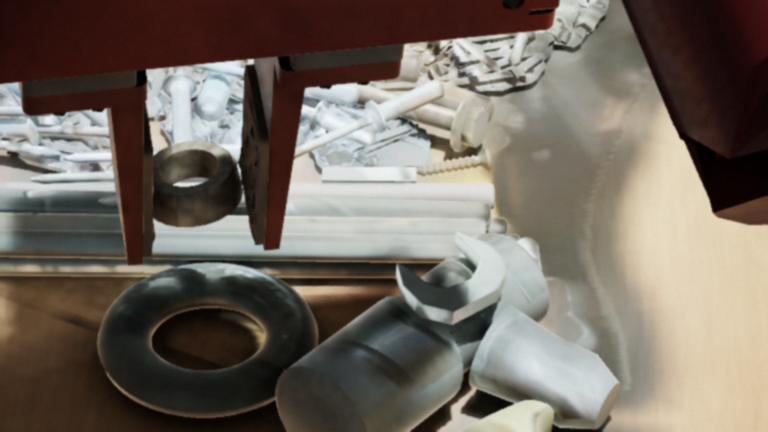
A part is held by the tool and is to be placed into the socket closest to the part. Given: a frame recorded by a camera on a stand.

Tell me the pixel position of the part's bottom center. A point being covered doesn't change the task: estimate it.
x=193, y=196
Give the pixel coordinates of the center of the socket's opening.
x=207, y=323
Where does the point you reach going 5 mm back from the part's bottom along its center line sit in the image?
x=190, y=179
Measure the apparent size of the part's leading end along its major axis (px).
100 px
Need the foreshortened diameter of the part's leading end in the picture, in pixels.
60 px
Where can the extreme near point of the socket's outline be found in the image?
x=209, y=370
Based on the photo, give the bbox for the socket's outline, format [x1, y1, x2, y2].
[136, 278, 277, 369]
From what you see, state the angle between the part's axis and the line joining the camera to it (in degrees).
53°
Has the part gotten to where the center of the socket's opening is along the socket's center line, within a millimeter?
no
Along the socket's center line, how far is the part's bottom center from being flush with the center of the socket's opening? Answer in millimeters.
32.6 mm
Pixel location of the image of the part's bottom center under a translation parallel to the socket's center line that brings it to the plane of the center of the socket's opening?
x=199, y=304
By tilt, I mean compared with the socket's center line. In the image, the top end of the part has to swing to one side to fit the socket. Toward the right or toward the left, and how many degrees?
Toward the right, 5°
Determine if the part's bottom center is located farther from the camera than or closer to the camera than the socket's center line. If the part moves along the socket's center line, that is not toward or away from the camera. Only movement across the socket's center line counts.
farther
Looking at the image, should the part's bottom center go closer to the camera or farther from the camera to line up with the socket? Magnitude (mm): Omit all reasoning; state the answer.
closer, 6.9 mm
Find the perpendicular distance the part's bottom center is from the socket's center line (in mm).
7.1 mm
